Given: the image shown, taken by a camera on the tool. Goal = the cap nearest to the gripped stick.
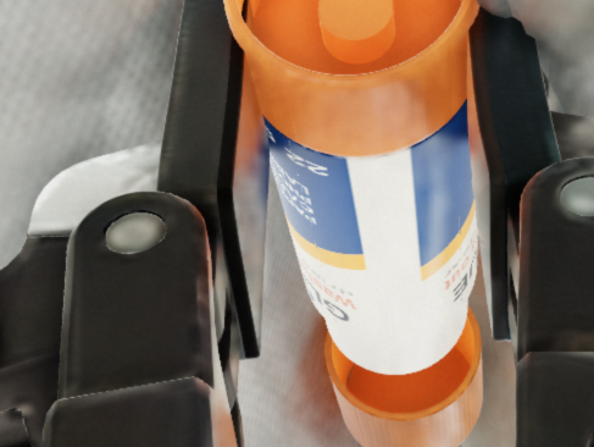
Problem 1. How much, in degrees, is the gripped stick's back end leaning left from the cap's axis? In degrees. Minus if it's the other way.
-0.6
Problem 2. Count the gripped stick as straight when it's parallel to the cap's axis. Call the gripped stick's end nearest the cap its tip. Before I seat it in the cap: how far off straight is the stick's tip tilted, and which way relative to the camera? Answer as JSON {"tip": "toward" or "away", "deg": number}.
{"tip": "away", "deg": 4.5}
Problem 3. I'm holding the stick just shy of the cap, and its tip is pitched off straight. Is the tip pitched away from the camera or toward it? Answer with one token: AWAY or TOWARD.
AWAY
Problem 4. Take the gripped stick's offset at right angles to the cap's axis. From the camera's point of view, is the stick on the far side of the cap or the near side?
The far side
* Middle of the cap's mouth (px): [402, 344]
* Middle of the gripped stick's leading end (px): [395, 305]
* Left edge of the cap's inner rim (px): [331, 356]
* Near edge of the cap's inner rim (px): [414, 412]
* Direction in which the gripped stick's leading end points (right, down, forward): [0.05, 0.45, 0.89]
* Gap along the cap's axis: 13 mm
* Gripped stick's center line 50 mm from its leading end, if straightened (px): [369, 149]
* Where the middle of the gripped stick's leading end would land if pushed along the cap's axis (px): [401, 336]
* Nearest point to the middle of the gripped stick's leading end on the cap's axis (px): [397, 314]
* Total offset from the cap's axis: 2 mm
